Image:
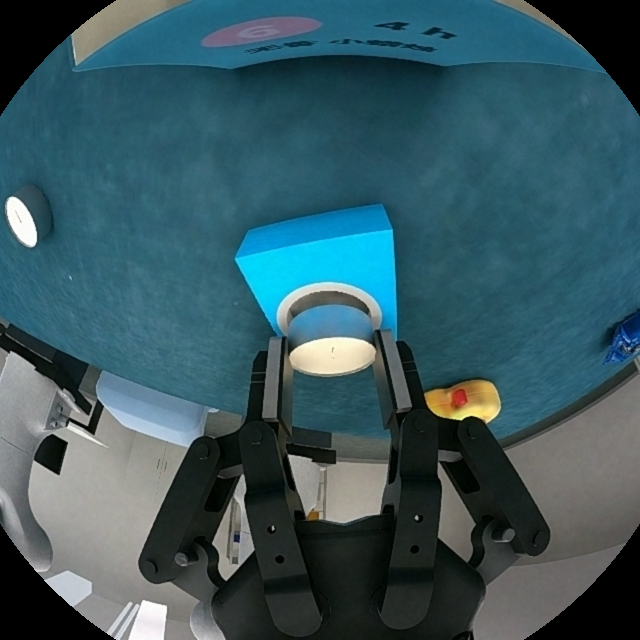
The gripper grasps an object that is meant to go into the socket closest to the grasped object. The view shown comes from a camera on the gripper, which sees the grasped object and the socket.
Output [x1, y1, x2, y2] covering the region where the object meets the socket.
[250, 240, 430, 420]
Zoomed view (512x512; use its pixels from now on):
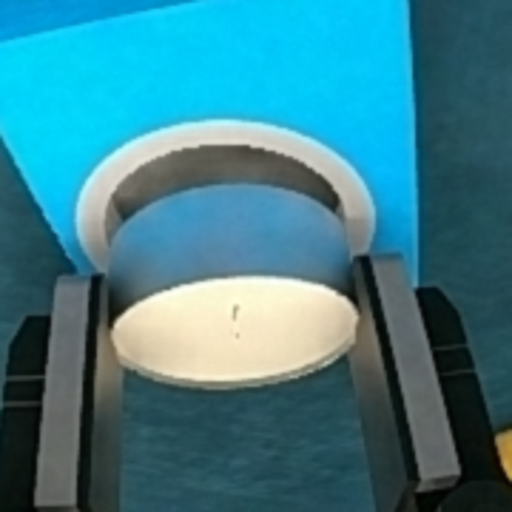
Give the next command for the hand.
Tilt the object's back end 4° left and 7° towards the camera, pivoting on its leading end. Then slide it straight in.
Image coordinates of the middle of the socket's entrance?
(225, 234)
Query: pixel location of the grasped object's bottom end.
(228, 255)
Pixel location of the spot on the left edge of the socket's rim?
(104, 232)
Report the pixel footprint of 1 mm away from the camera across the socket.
4.0
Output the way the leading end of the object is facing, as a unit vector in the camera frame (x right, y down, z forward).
[-0.04, -0.82, 0.56]
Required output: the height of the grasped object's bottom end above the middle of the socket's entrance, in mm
4.2
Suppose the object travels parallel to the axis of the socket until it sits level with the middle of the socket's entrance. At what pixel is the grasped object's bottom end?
(228, 235)
